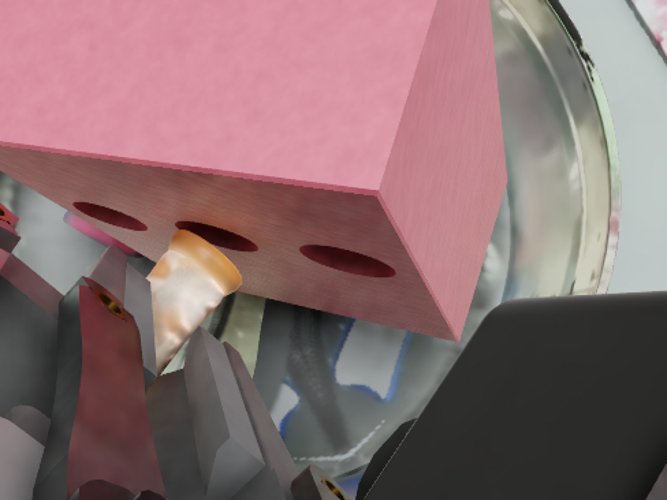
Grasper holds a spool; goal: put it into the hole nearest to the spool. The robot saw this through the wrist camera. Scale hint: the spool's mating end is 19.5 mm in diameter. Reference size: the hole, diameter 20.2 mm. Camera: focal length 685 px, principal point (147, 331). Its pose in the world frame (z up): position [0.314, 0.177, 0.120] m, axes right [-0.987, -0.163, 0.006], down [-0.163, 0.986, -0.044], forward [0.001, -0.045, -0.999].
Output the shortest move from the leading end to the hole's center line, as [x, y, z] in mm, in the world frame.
[0.0, 0.0, 0.2]

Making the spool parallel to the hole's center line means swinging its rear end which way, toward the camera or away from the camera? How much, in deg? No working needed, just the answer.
Away, 4°

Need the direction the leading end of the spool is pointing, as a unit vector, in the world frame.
[-0.50, -0.87, -0.04]

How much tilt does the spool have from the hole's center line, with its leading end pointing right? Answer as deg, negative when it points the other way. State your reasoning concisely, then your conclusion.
Leading end at (210, 255)
20 mm back along its center line: (156, 321)
If it were straight, that would be at (184, 337)
The difference has a component of 31.3 px left
At about 4.33 px/mm, that's 31.3 / 4.33 = 7.2 mm
Its rear end leans asin(7.2 / 20) = 21° that way, so its leading end points right
So: 21

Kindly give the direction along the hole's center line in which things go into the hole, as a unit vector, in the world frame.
[-0.15, -0.99, 0.00]

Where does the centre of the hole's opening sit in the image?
(216, 236)

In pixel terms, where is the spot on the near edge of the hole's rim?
(219, 227)

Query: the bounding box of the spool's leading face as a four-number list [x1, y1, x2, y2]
[178, 227, 243, 282]

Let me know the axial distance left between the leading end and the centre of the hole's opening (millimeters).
4.6 mm

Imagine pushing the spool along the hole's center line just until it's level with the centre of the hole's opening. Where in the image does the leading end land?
(216, 237)
